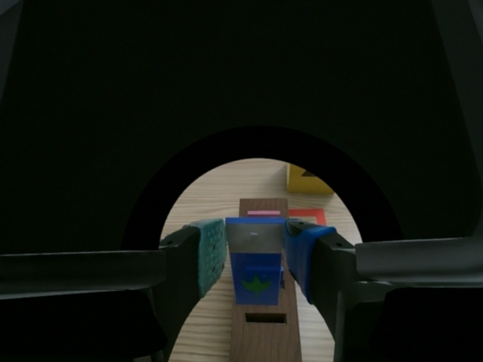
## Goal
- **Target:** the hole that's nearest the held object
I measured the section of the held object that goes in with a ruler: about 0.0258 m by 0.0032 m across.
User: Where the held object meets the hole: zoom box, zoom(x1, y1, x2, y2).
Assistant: zoom(200, 190, 350, 340)
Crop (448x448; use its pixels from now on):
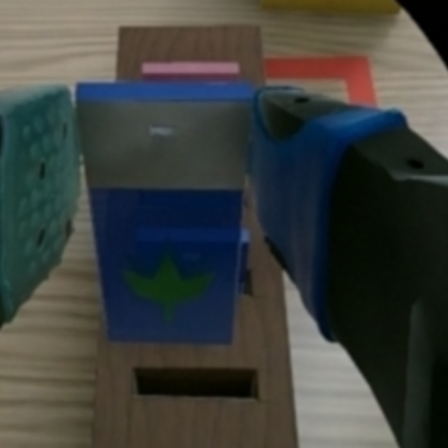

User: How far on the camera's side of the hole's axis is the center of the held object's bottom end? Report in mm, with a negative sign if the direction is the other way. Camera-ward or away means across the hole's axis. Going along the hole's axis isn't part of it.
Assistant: 0

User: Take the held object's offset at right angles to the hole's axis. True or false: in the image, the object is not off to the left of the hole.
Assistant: False

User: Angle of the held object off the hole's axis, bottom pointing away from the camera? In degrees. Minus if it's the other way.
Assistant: -6

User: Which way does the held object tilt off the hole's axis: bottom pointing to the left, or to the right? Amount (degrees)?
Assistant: Left, 1 degree

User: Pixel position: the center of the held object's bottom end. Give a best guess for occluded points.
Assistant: [169, 336]

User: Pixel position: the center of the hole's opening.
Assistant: [193, 383]

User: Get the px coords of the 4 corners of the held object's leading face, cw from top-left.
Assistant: [107, 327], [232, 330], [233, 345], [106, 342]

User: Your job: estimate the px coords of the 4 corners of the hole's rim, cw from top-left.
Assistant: [132, 367], [255, 370], [257, 400], [131, 396]

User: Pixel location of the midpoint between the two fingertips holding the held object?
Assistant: [164, 103]

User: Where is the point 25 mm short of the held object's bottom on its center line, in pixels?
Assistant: [168, 272]

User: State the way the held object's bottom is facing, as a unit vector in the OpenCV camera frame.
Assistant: [0.05, 0.76, 0.65]

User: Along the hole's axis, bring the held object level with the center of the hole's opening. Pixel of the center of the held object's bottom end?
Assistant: [172, 384]

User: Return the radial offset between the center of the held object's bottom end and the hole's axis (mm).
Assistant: 5 mm
